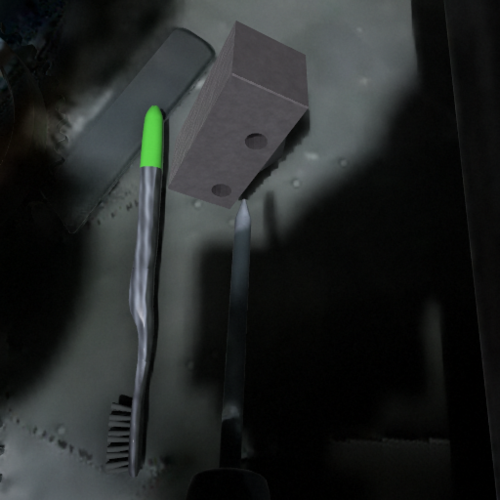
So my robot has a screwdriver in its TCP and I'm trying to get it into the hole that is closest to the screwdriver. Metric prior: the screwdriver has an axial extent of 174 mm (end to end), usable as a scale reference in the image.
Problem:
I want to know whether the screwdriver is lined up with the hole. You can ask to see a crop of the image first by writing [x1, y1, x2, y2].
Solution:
[140, 110, 320, 290]
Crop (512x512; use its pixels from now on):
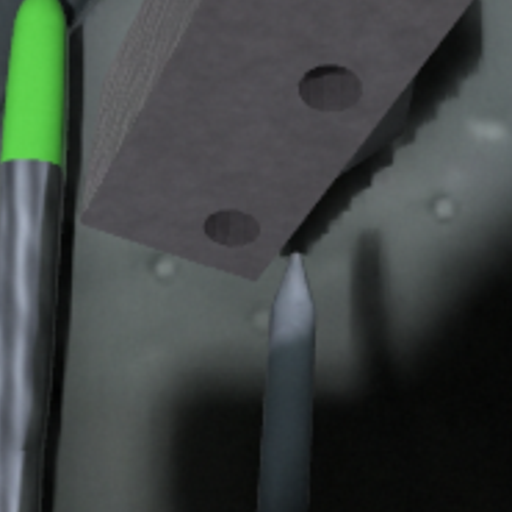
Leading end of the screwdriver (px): (296,255)
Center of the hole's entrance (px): (330,89)
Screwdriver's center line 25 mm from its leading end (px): (287,445)
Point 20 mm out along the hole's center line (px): (326,211)
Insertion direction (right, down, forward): [0.03, -0.84, 0.55]
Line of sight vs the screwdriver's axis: 51 deg
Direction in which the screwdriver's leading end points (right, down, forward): [0.03, -0.84, 0.55]
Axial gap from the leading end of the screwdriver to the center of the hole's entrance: 27.3 mm
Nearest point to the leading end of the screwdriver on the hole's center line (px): (325,260)
